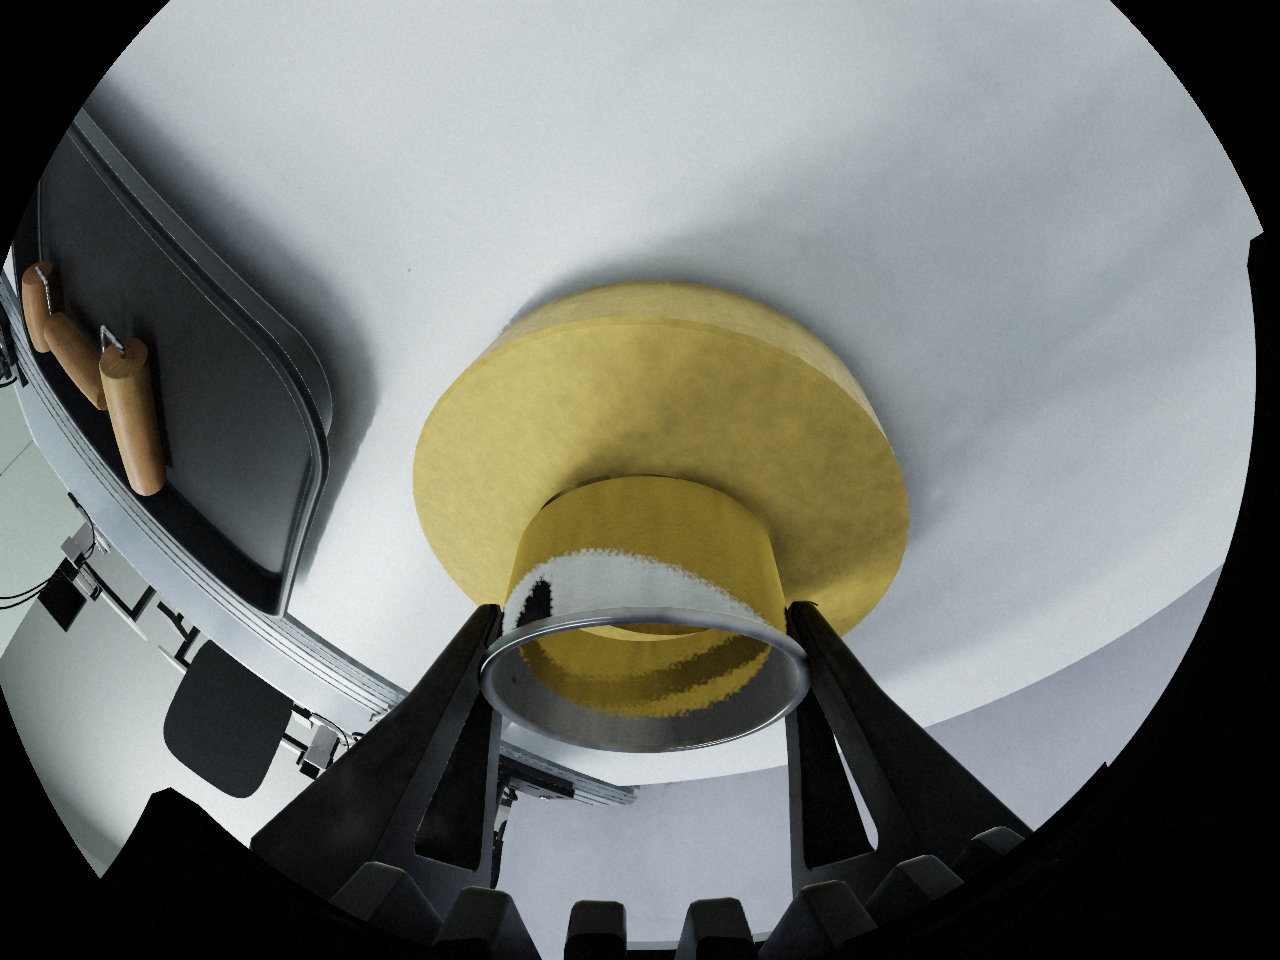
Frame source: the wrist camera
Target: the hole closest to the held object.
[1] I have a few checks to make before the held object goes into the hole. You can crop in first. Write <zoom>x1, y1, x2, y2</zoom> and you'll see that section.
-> <zoom>430, 380, 950, 900</zoom>
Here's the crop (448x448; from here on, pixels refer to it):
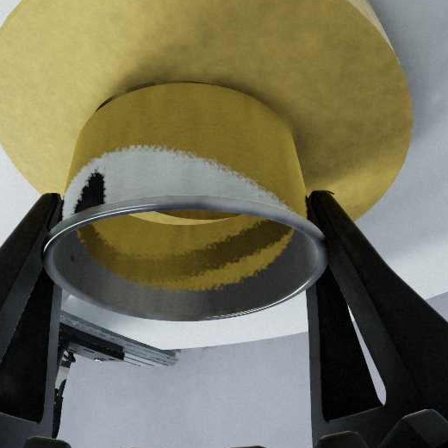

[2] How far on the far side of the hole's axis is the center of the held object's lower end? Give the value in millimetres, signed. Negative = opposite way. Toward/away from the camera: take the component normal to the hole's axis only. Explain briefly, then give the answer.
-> Leading end at [185, 169], hole at [188, 163]
Gap along the axis ≈ 5.4 mm
Pushed straight in, it lands at [187, 155]
Its miss has a component of 8.0 px nearer to the camera
Scale that way ≈ 2.04 px/mm
Offset = 8.0 / 2.04 = 3.9 mm
Answer: -3.9

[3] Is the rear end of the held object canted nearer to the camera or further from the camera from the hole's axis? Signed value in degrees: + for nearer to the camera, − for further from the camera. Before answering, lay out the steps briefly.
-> Leading end at [185, 169]
30 mm back along its center line: [185, 260]
If it were straight, that would be at [168, 260]
The difference has a component of 1.2 px nearer to the camera
At about 1.63 px/mm, that's 1.2 / 1.63 = 0.7 mm
Its rear end leans asin(0.7 / 30) = 1° that way, so its leading end points further from the camera
Answer: 1

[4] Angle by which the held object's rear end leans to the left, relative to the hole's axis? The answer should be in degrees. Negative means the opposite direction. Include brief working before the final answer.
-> Leading end at [185, 169]
30 mm back along its center line: [185, 260]
If it were straight, that would be at [168, 260]
The difference has a component of 16.6 px to the right
At about 4.0 px/mm, that's 16.6 / 4.0 = 4.2 mm
Its rear end leans asin(4.2 / 30) = 8° that way, so its leading end points to the left
Answer: -8

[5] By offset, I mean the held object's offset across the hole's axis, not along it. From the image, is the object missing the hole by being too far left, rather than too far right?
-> Yes

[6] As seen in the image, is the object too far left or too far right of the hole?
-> Too far left
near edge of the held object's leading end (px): [199, 83]
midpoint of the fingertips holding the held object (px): [184, 211]
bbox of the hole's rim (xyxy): [85, 80, 295, 219]
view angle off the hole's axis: 51°
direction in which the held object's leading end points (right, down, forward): [0.00, -0.63, 0.77]
